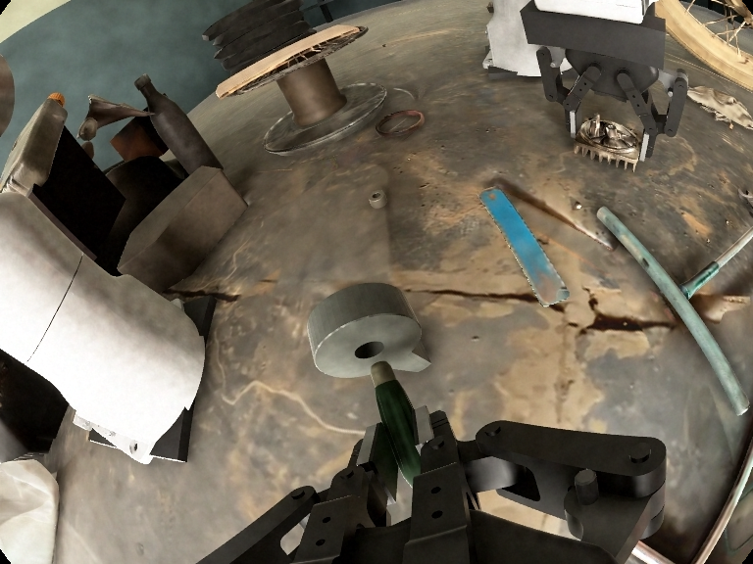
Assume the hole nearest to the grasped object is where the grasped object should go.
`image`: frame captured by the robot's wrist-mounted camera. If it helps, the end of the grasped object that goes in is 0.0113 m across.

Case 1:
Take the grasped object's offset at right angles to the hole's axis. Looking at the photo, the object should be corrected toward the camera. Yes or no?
Yes
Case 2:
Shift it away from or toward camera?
Toward
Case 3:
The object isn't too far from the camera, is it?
Yes, it is.
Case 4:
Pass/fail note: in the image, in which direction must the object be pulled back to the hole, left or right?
Left
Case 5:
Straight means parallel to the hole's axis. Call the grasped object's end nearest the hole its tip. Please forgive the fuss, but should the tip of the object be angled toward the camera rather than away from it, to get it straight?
No
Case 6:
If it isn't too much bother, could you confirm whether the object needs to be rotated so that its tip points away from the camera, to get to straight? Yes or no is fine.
Yes
